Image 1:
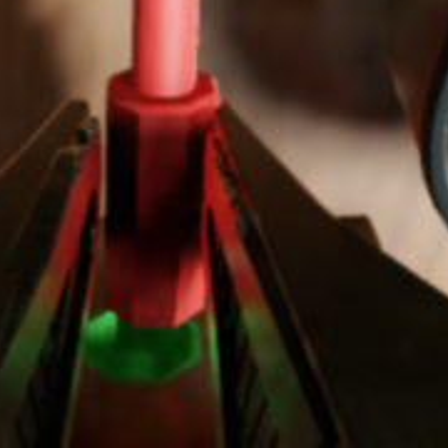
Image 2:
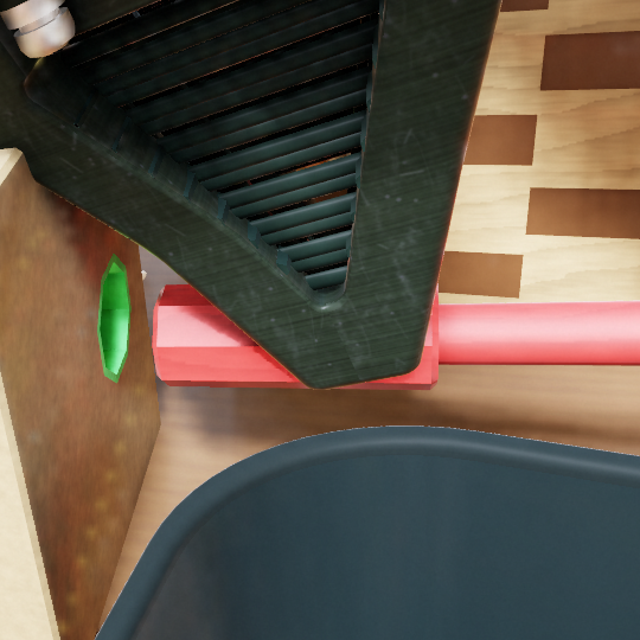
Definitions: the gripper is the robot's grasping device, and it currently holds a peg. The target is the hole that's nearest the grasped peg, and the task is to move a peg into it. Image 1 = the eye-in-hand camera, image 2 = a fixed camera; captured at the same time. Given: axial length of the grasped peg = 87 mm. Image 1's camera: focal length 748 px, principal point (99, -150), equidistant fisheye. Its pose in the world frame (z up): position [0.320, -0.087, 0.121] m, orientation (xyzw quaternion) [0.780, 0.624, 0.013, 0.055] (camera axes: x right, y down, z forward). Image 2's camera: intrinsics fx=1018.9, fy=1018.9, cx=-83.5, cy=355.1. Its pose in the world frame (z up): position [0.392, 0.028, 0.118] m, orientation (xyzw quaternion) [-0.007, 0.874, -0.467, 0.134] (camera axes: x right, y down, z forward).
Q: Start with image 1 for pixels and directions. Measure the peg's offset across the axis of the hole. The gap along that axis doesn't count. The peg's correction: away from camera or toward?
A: Toward the camera.
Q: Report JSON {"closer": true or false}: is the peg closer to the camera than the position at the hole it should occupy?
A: {"closer": false}
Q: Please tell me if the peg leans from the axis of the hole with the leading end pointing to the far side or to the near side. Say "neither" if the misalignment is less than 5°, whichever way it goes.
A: neither
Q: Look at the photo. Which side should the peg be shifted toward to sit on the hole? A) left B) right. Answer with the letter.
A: A
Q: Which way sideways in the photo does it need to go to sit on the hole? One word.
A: left
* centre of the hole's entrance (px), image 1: (138, 340)
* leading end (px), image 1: (153, 299)
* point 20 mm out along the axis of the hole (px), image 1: (144, 237)
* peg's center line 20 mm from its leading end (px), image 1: (158, 189)
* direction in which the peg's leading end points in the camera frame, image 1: [0.00, 0.99, 0.12]
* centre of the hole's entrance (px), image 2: (115, 318)
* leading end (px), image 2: (162, 336)
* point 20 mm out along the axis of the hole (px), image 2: (254, 320)
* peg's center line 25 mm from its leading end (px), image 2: (346, 335)
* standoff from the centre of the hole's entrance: 0.72 cm
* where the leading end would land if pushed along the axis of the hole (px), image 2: (113, 335)
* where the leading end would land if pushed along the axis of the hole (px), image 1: (150, 333)
